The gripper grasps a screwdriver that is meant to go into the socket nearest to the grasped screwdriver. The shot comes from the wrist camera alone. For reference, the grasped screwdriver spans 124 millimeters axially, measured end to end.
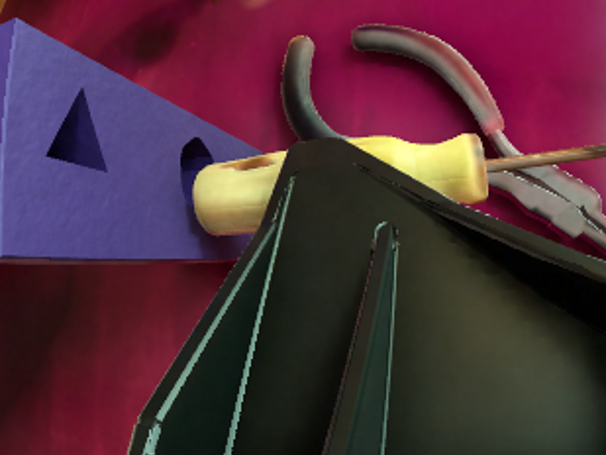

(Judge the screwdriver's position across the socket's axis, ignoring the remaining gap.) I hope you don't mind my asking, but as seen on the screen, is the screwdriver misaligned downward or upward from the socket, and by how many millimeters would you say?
Downward, 6 mm

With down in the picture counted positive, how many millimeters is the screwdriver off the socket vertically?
6 mm

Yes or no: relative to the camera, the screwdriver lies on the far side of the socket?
No
